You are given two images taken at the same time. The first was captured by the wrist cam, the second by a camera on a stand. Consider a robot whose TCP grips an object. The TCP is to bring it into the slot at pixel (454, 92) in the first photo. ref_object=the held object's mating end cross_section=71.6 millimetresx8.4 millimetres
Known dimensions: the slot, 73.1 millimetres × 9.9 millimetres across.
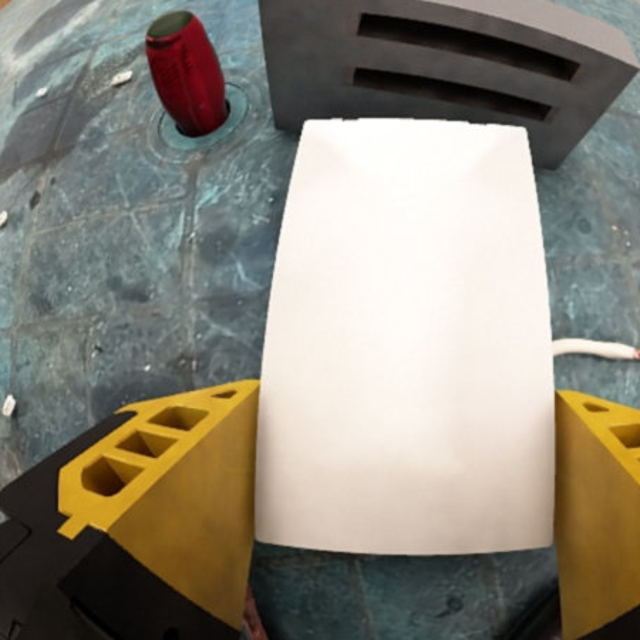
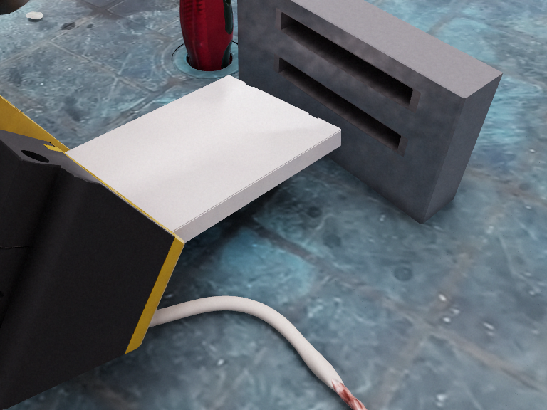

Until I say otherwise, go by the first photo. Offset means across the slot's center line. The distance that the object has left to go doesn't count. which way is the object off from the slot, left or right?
left
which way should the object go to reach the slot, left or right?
right
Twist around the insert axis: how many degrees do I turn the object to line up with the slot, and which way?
10°, clockwise
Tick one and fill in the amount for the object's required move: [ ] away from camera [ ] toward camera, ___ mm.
Away from camera, 2 mm
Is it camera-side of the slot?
Yes.
